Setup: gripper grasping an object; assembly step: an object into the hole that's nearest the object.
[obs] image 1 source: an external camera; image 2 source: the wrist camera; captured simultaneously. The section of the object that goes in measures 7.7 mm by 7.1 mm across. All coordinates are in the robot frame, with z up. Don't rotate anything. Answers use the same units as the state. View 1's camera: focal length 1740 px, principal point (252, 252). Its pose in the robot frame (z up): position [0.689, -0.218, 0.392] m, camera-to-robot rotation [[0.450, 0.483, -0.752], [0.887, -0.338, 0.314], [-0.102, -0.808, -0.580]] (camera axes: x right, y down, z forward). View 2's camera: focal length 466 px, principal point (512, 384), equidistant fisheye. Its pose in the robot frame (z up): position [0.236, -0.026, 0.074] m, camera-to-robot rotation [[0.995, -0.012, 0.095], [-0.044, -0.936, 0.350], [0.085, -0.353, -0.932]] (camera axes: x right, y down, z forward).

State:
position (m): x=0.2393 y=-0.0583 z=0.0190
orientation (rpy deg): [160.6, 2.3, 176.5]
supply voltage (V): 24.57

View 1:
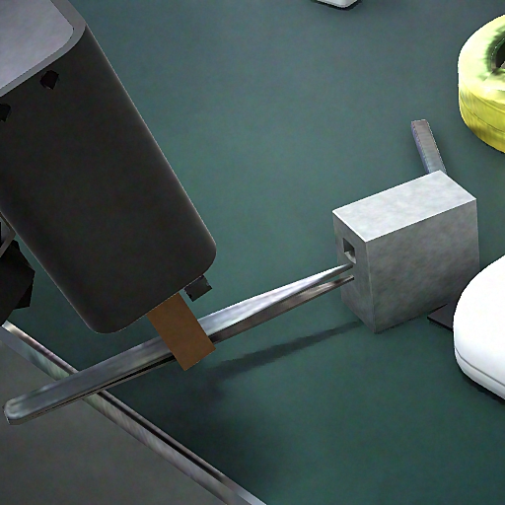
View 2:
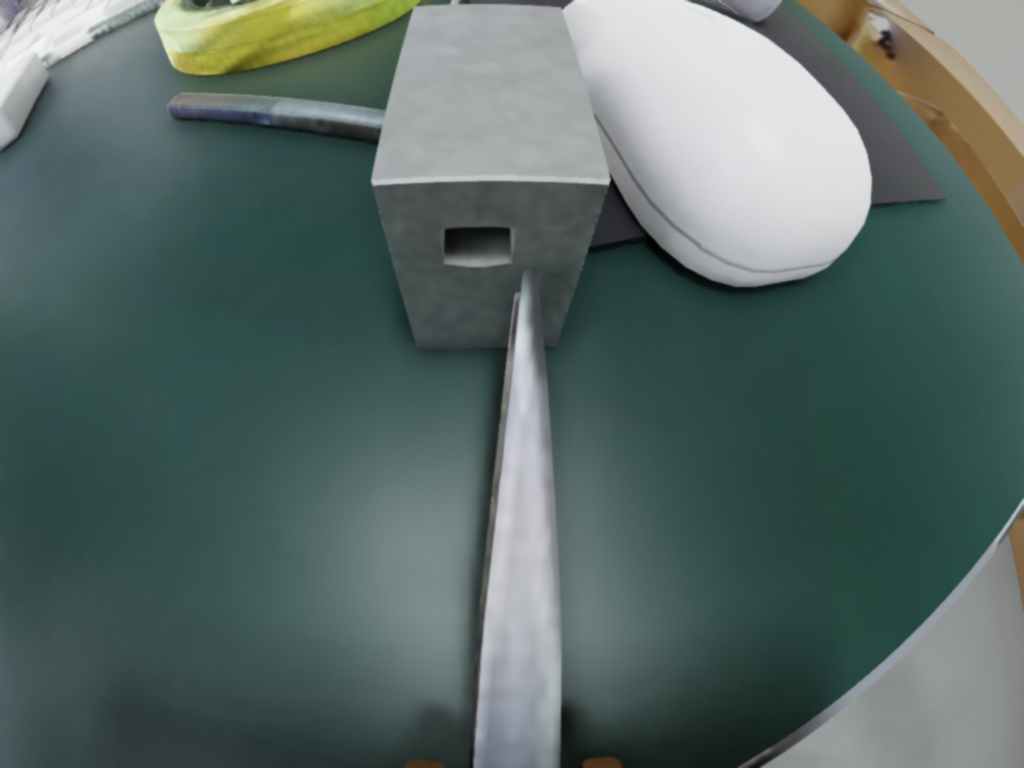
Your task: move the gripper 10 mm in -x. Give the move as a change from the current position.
x=-0.0100 y=0.0000 z=0.0000

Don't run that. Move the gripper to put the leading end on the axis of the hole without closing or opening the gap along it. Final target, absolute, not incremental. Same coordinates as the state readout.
x=0.2333 y=-0.0583 z=0.0232

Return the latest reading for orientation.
[160.6, 2.3, 176.5]
